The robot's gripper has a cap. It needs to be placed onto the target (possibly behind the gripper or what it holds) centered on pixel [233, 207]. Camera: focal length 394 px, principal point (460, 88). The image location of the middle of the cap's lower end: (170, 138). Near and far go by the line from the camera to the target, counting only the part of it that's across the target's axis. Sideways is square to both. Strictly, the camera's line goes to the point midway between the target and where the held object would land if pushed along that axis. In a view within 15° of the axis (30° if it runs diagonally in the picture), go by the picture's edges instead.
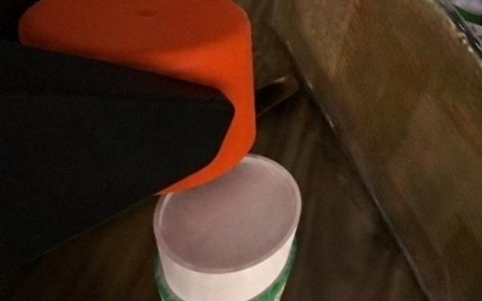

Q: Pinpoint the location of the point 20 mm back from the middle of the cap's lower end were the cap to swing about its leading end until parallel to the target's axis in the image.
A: (159, 55)
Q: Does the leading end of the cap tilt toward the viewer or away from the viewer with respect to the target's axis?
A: toward
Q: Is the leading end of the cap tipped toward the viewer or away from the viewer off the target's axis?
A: toward
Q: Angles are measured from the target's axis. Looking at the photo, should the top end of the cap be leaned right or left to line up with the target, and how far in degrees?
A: Right, 3°
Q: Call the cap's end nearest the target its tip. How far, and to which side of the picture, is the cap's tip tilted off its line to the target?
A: 3° to the right
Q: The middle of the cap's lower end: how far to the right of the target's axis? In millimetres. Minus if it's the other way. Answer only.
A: -8.7
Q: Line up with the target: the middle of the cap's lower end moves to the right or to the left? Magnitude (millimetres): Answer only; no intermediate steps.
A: right, 8.7 mm
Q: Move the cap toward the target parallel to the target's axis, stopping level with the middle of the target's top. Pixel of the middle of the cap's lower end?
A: (173, 160)
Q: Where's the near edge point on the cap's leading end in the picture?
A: (167, 194)
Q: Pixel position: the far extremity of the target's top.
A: (228, 152)
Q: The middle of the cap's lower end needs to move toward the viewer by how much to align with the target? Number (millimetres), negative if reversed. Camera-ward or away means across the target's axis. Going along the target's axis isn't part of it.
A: 11.2
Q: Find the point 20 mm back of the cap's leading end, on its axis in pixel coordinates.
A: (151, 33)
